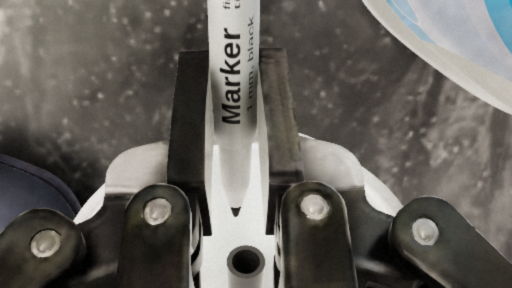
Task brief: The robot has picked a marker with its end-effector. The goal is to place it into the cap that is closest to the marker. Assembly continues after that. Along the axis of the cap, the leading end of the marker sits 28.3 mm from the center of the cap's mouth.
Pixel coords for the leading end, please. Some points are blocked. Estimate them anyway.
(235, 215)

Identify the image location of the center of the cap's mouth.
(245, 261)

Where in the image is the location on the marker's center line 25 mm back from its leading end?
(235, 160)

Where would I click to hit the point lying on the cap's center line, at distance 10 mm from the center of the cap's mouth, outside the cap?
(246, 244)

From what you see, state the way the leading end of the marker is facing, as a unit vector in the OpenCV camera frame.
[-0.02, 0.68, 0.74]

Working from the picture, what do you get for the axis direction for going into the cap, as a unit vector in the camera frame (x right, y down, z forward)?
[-0.03, 0.69, 0.72]

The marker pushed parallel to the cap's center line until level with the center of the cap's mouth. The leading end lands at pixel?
(235, 267)

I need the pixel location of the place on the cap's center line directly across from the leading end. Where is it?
(247, 210)

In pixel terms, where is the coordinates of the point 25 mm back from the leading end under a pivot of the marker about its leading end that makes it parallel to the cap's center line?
(236, 159)

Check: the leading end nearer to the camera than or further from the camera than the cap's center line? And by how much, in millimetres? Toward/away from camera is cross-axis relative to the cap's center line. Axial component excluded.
Nearer, 2.1 mm

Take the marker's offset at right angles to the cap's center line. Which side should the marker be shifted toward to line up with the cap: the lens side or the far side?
the far side

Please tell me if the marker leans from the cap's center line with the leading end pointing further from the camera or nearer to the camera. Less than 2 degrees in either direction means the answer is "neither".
neither

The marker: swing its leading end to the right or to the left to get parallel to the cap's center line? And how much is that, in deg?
Left, 0.5 degrees

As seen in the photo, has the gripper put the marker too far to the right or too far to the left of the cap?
It has put it too far to the left.

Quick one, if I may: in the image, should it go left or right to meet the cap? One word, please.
right
